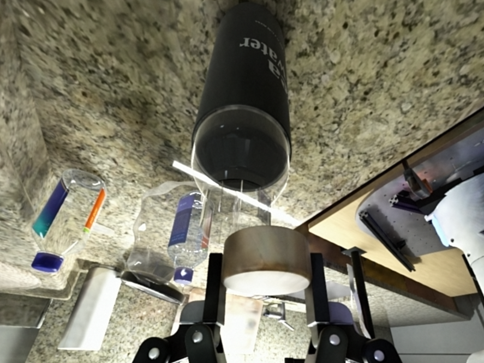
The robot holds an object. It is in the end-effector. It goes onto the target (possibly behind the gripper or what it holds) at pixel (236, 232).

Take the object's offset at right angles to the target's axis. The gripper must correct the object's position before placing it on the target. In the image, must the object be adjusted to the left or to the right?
To the left
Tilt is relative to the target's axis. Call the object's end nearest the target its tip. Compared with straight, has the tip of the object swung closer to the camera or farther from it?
closer
